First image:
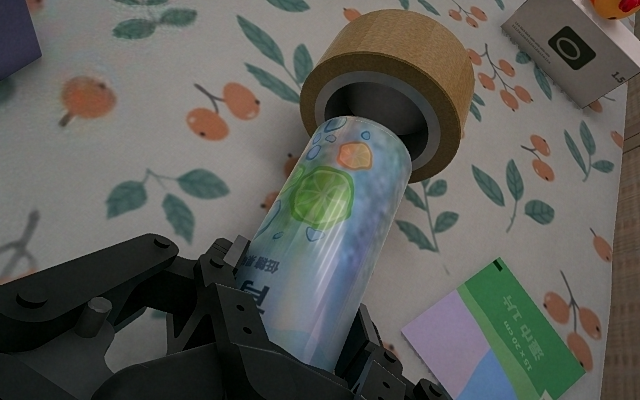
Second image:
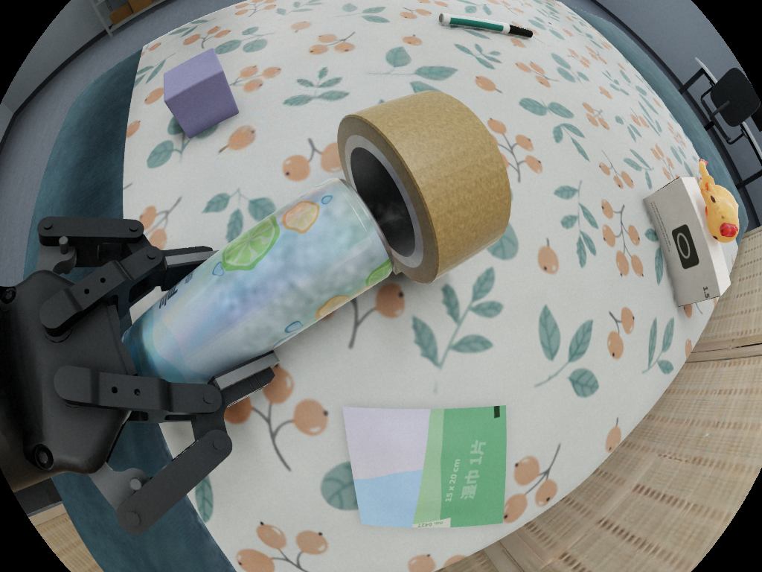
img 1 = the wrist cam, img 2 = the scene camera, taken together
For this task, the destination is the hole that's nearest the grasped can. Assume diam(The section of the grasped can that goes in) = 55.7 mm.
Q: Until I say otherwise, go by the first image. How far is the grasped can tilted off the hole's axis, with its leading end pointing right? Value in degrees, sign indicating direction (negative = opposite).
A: 0
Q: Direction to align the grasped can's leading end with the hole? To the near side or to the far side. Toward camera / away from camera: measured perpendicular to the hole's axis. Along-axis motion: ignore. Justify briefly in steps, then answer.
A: The first image: leading end at (364, 149), hole at (374, 128)
The second image: leading end at (367, 222), hole at (379, 203)
Let g be the gap along the axis, d the offset away from the first image's camera, and s the offset to the right in the first image
s ≈ 0.2 mm
In the first image it looks 11.8 mm out along the axis: 0.7 g + 0.72 d = 11.8
In the second image it looks 9.4 mm out along the axis: 0.95 g + 0.25 d - 0.18 s = 9.4
Solving: g = 7.6 mm, d = 9.0 mm
Answer: Near side
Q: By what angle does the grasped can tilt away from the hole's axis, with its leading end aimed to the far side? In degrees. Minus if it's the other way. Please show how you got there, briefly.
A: If it were straight, the grasped can would be seen about 48° from end-on
It's seen about 54° from end-on
Its rear end leans 54 - 48 = 6° to the far side, so its leading end points to the near side
Answer: -6
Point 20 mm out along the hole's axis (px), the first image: (361, 154)
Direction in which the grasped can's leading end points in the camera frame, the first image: [0.41, -0.80, 0.44]
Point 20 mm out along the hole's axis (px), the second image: (342, 222)
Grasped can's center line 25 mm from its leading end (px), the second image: (323, 248)
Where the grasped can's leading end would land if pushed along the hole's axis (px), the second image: (380, 215)
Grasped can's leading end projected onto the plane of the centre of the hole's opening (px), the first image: (369, 140)
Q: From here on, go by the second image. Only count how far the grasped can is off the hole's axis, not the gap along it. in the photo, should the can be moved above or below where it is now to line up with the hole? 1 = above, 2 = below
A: 1
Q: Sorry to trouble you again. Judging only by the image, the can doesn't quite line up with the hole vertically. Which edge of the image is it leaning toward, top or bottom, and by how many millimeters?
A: Bottom, 5.4 mm
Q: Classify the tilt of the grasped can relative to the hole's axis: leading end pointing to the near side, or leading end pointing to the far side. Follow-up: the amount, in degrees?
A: 5° to the near side
